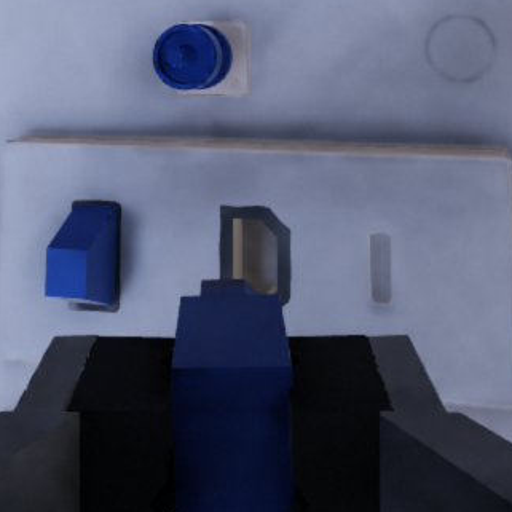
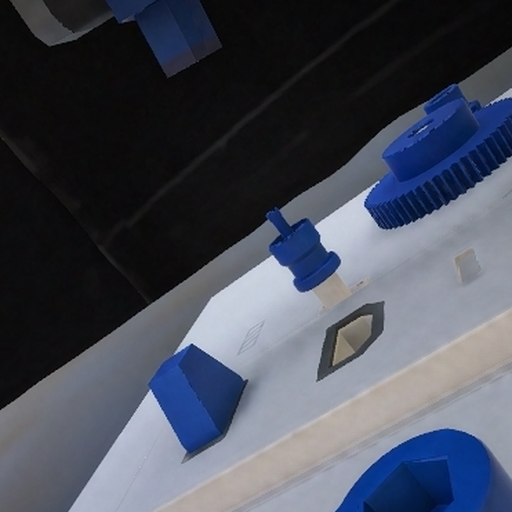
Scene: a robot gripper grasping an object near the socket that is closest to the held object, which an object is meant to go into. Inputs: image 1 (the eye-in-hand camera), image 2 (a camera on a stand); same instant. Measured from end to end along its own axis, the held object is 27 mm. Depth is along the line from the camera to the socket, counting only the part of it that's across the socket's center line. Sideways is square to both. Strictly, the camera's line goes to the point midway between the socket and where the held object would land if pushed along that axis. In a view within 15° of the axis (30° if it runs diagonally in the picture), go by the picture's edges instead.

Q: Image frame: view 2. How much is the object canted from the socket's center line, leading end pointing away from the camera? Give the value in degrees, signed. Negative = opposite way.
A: 9
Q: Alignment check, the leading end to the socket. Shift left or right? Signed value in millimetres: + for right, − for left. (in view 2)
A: -8
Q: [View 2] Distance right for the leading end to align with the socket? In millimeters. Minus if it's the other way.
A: -8
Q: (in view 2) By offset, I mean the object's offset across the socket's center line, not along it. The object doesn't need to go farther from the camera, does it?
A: No, it doesn't.
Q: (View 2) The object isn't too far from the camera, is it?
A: Yes, it is.
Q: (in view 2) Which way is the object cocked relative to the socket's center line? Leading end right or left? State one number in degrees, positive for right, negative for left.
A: -9
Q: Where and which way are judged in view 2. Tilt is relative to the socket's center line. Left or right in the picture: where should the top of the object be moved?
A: Left
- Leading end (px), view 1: (232, 339)
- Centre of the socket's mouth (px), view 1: (254, 262)
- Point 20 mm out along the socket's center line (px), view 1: (237, 291)
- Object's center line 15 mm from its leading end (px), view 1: (232, 403)
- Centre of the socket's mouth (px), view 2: (351, 334)
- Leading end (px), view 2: (197, 61)
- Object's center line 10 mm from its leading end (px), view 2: (167, 4)
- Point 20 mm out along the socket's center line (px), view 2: (292, 258)
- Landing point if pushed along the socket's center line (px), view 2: (379, 306)
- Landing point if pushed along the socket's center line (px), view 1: (285, 236)
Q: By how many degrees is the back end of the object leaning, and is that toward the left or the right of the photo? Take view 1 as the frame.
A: 13°, toward the right.
